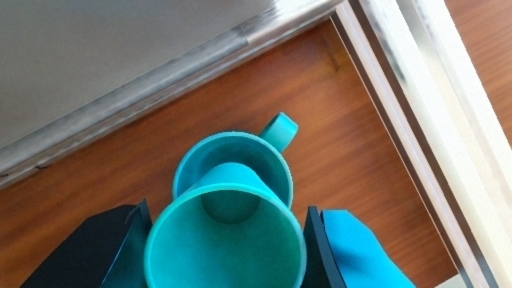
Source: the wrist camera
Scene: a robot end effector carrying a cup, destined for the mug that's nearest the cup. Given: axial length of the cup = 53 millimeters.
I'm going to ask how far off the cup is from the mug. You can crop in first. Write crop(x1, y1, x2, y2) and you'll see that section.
crop(130, 58, 360, 288)
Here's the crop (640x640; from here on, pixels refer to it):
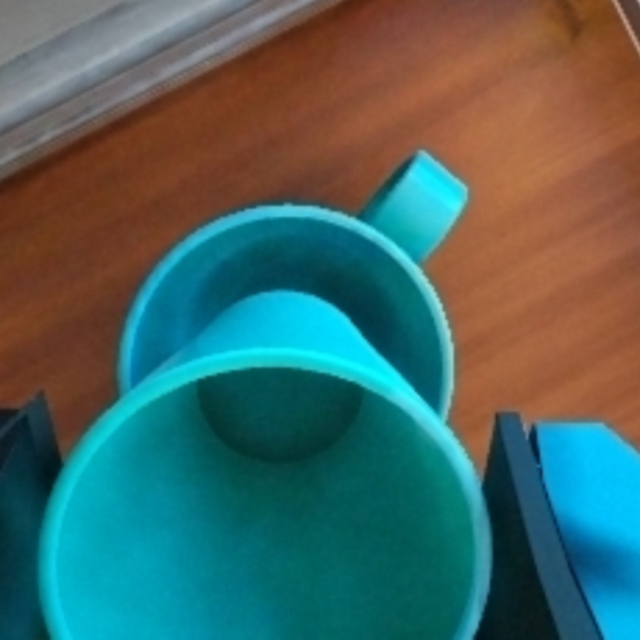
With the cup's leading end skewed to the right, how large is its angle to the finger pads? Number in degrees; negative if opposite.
-1
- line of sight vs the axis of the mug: 14 deg
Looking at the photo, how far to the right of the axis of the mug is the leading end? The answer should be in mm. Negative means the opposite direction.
-1.0
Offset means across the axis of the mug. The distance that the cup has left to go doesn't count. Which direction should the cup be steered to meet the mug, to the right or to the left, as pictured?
It should be steered to the right.
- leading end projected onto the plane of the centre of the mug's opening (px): [282, 370]
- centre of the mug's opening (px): [288, 373]
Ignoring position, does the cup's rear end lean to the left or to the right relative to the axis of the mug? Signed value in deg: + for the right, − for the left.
0
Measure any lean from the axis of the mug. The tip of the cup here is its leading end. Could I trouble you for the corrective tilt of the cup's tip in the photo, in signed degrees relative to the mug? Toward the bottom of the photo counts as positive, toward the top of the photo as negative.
+4°
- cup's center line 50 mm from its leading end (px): [271, 551]
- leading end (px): [281, 377]
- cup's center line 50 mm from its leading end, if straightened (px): [267, 513]
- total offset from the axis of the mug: 1.2 mm
